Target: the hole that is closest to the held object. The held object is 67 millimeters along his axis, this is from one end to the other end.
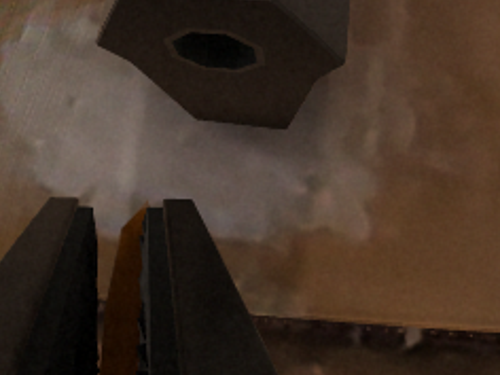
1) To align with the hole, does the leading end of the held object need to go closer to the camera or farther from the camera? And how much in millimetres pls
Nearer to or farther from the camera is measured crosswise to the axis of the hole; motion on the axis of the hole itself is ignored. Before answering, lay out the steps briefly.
Leading end at (147, 199), hole at (214, 51)
Gap along the axis ≈ 21.6 mm
Pushed straight in, it lands at (172, 65)
Its miss has a component of 21.2 px farther from the camera
Scale that way ≈ 2.57 px/mm
Offset = 21.2 / 2.57 = 8.2 mm
Answer: closer, 8.2 mm
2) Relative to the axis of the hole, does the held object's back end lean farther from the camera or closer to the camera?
closer
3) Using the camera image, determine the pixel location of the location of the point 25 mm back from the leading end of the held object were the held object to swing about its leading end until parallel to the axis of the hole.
(116, 365)
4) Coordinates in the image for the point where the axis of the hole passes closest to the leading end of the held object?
(190, 198)
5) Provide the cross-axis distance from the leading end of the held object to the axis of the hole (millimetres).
10.1 mm
